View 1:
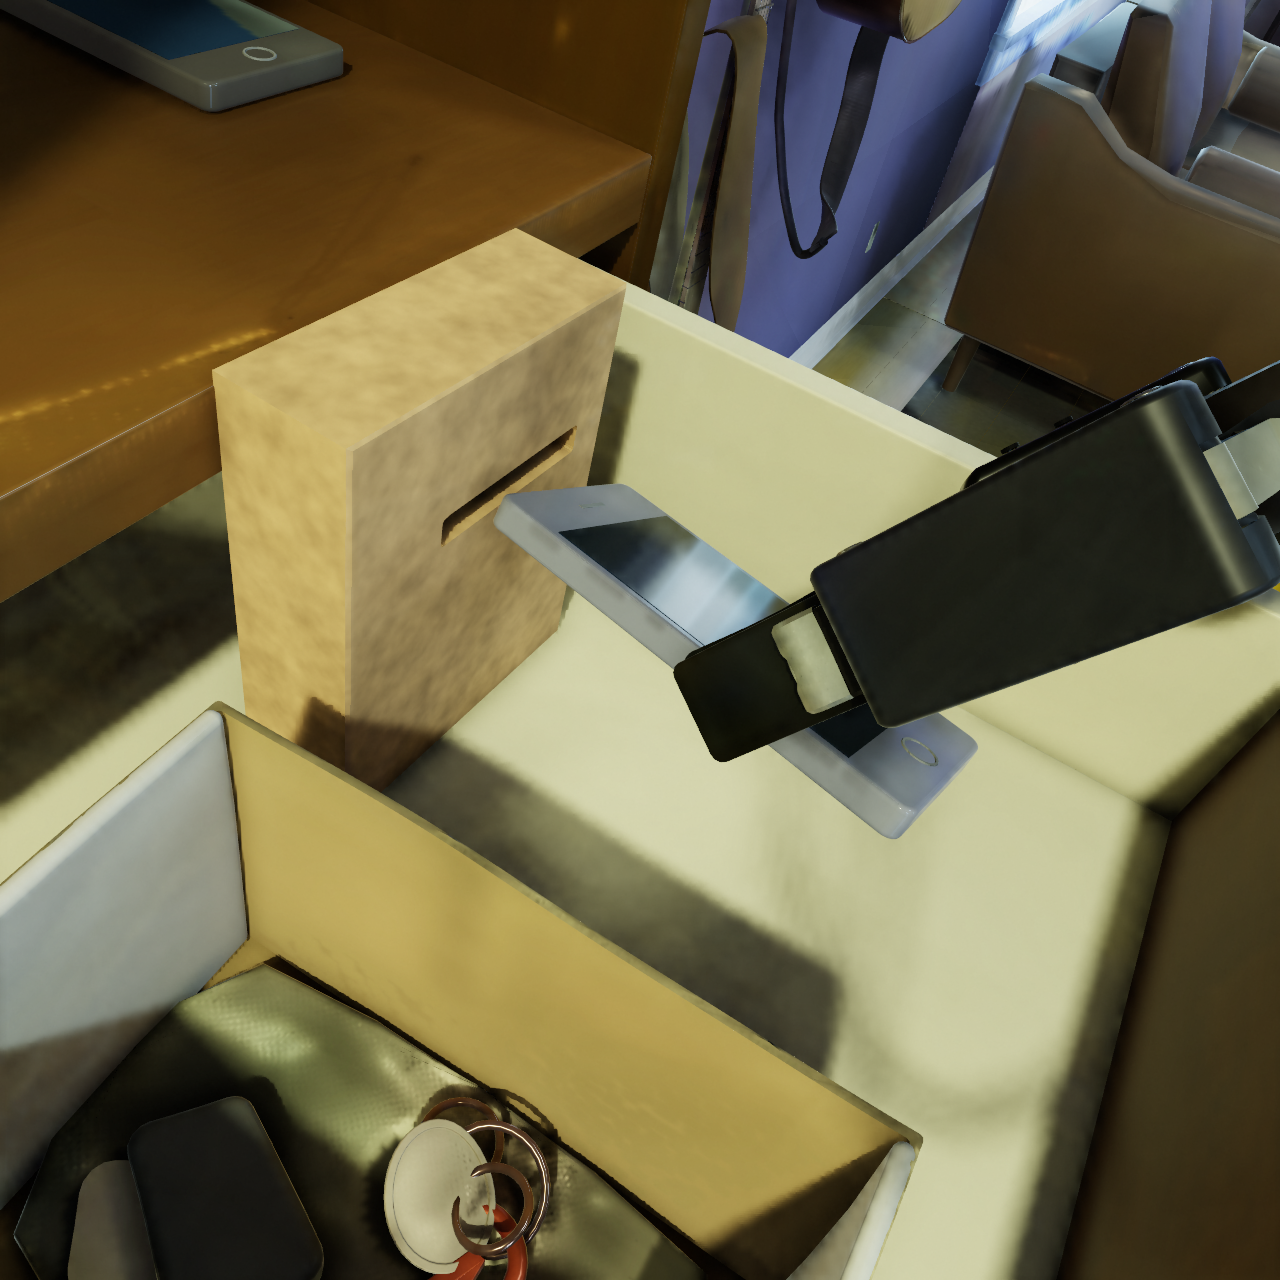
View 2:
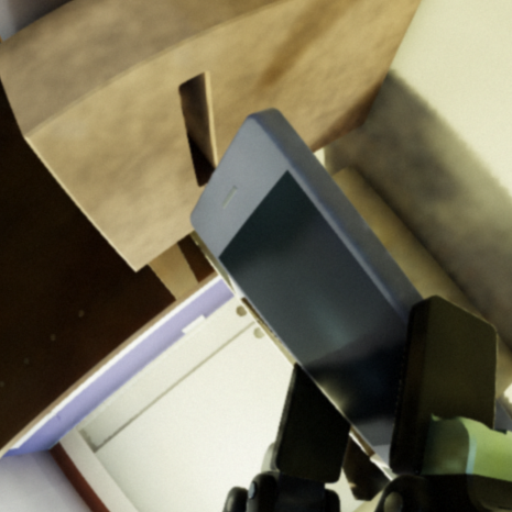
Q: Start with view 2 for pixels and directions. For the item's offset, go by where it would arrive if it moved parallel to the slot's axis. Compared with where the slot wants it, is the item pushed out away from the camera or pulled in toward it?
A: Pulled in

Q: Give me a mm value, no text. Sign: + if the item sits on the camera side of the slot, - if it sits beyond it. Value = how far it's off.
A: 2.3

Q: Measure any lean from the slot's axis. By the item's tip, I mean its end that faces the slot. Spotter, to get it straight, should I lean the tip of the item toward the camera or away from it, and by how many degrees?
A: Away from the camera, 8.8°

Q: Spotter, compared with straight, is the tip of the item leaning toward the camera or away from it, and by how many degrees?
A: Toward the camera, 8.8°

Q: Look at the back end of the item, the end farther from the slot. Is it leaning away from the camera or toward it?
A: Away
